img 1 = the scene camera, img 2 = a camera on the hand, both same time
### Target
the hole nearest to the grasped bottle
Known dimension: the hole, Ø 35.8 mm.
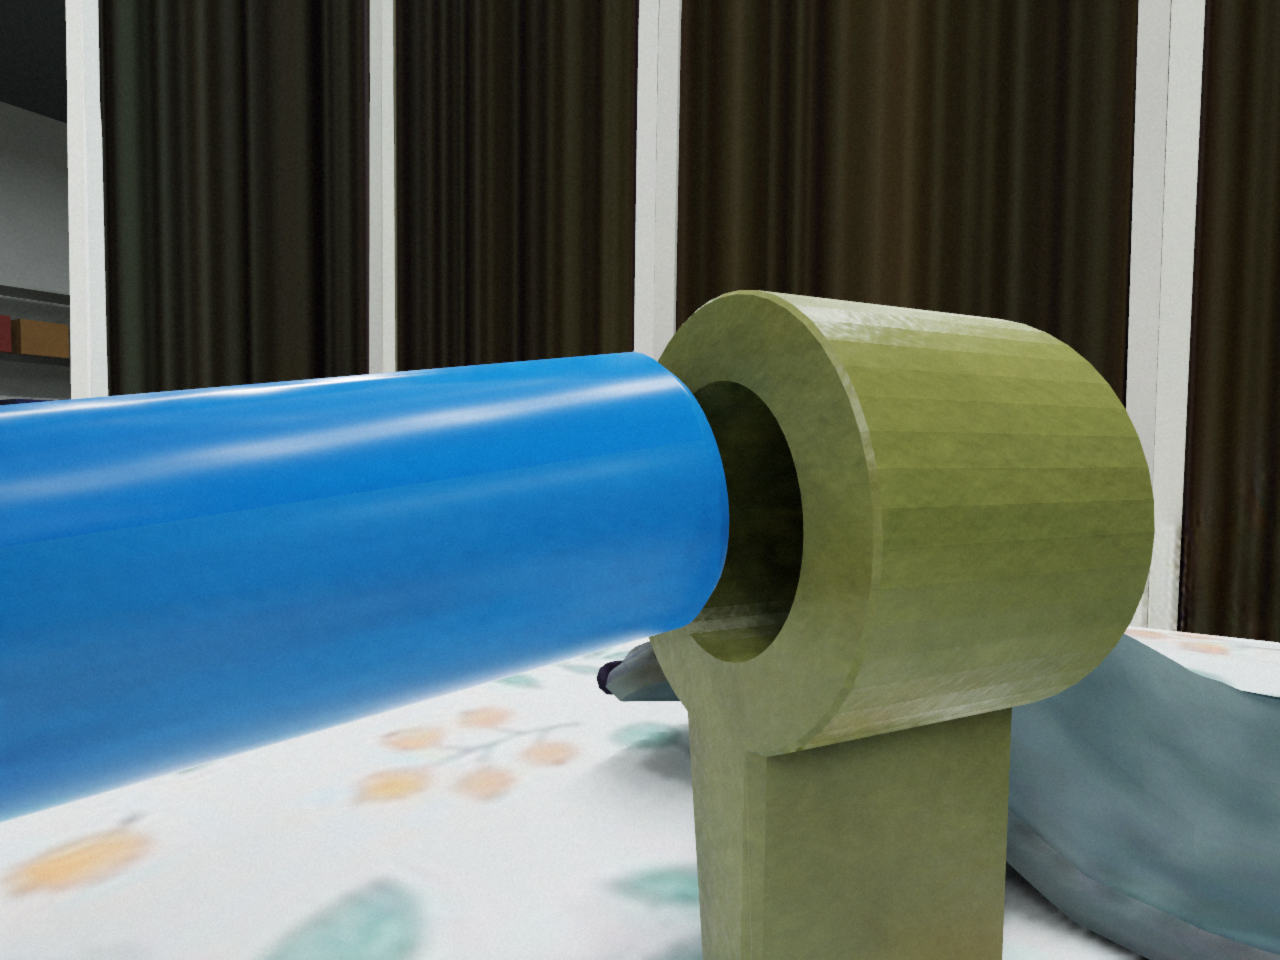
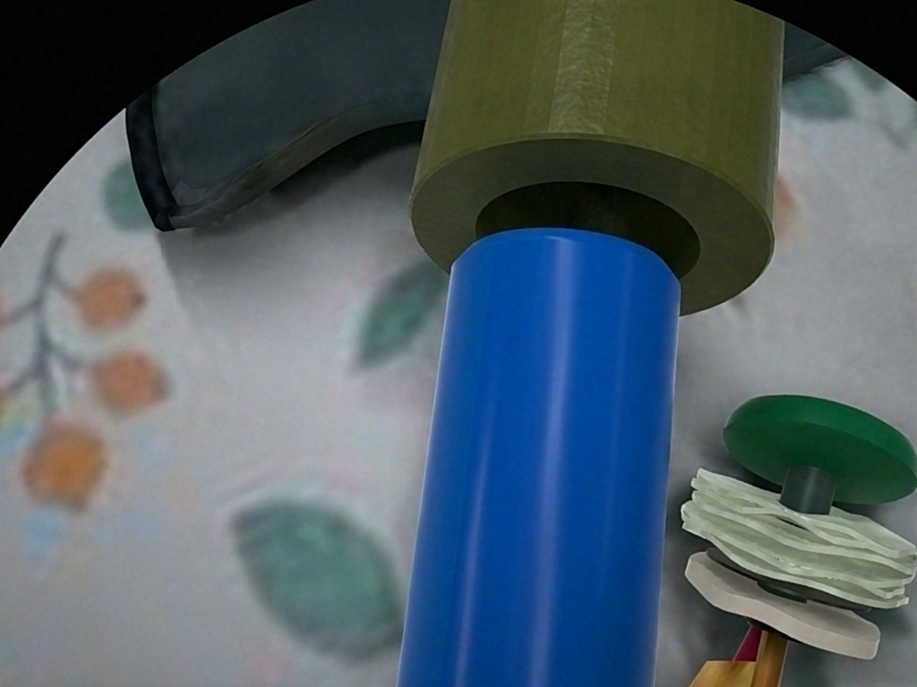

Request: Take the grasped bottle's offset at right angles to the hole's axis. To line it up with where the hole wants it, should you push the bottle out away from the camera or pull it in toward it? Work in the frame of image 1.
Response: Pull in
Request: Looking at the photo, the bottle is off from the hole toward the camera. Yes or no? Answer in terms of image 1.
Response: No
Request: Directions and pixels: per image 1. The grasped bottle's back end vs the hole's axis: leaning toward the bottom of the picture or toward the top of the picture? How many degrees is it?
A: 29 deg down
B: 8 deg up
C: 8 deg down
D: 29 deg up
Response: C
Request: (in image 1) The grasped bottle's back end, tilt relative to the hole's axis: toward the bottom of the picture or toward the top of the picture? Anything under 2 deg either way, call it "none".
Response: down
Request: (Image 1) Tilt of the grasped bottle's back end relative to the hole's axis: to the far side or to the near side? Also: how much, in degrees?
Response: 1 deg to the near side
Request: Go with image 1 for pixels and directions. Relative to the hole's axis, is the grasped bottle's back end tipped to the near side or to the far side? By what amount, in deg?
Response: 1 deg to the near side
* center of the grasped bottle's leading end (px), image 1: (660, 488)
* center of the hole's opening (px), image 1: (716, 520)
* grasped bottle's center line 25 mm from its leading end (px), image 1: (467, 523)
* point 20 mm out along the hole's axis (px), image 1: (569, 525)
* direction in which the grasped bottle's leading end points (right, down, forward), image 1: [0.89, -0.15, 0.44]
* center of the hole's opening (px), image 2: (586, 243)
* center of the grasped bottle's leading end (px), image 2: (566, 266)
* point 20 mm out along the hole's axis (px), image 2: (571, 357)
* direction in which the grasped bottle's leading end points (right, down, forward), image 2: [0.12, -0.96, 0.27]
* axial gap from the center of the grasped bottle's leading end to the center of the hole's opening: 6.8 mm
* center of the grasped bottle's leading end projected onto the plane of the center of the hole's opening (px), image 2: (571, 228)
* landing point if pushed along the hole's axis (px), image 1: (706, 487)
